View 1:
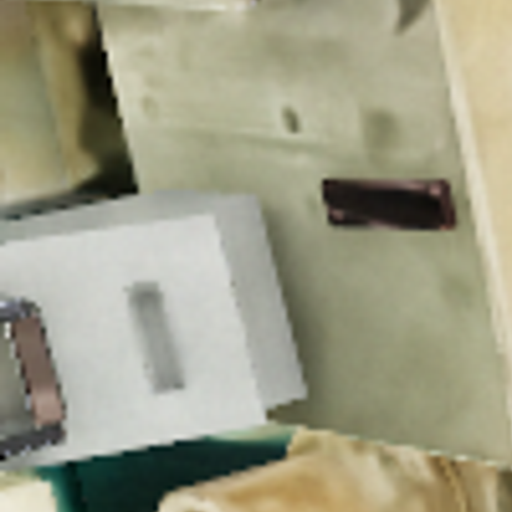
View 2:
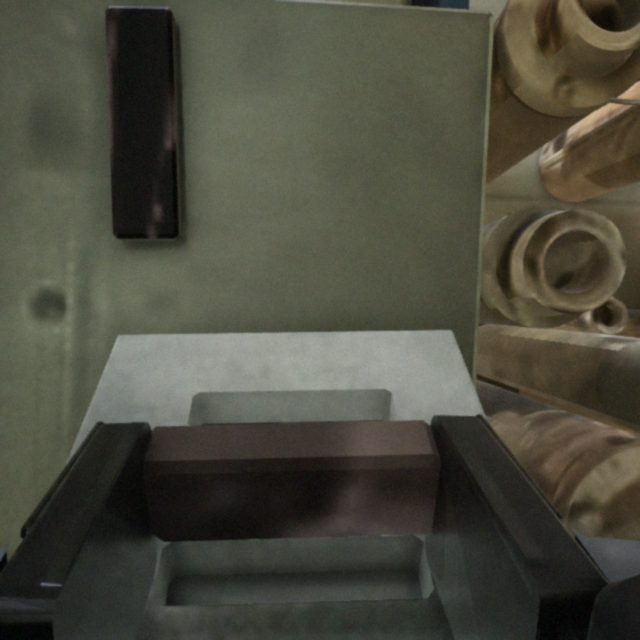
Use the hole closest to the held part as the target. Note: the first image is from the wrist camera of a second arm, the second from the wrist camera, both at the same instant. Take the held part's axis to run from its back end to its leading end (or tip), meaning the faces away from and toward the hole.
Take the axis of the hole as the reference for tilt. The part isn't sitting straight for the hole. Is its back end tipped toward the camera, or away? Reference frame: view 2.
Away
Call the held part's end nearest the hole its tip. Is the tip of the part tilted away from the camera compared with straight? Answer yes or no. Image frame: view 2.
no
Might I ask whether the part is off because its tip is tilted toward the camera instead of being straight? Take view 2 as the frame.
Yes
